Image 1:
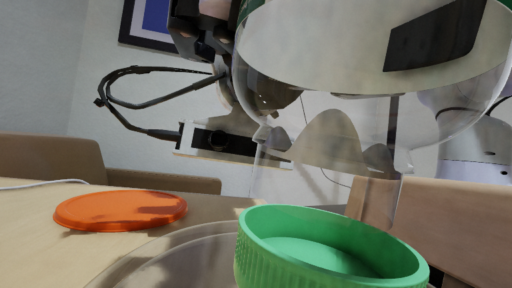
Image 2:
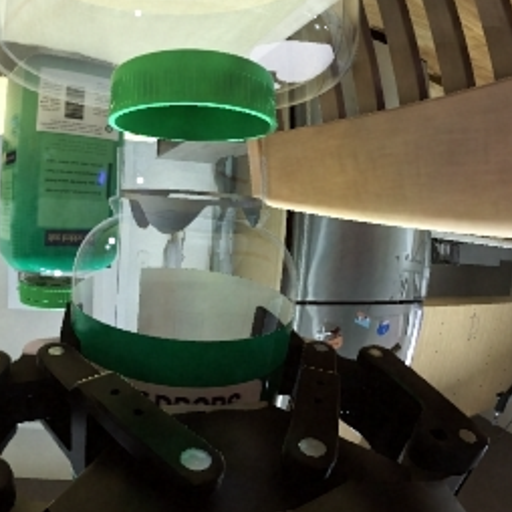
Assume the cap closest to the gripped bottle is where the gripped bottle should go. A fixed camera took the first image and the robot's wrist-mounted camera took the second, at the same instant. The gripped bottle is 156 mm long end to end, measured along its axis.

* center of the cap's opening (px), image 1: (319, 229)
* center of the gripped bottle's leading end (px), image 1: (314, 197)
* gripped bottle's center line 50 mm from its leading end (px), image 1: (341, 67)
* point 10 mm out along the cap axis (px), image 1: (323, 201)
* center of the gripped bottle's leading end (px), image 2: (192, 151)
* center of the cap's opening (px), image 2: (192, 124)
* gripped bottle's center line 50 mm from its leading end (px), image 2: (183, 293)
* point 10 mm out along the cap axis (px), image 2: (191, 152)
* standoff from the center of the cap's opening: 10.4 mm
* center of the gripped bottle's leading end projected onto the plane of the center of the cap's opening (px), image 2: (193, 121)
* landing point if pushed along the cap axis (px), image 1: (310, 224)

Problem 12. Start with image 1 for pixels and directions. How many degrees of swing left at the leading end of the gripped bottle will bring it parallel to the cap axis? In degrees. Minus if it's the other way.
-5

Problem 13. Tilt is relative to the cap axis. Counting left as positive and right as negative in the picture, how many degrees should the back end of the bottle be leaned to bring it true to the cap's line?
5°

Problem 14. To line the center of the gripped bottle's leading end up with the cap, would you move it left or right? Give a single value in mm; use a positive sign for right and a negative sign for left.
3.4

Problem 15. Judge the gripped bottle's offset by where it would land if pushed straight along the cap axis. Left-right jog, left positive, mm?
-3.4 mm

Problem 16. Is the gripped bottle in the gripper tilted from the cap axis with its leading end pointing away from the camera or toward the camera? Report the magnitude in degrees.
away, 4°

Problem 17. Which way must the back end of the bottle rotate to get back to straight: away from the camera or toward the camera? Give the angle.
Away from the camera, 4°

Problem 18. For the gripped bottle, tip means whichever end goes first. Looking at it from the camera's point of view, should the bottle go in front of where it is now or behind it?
front

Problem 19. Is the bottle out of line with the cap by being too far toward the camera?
No
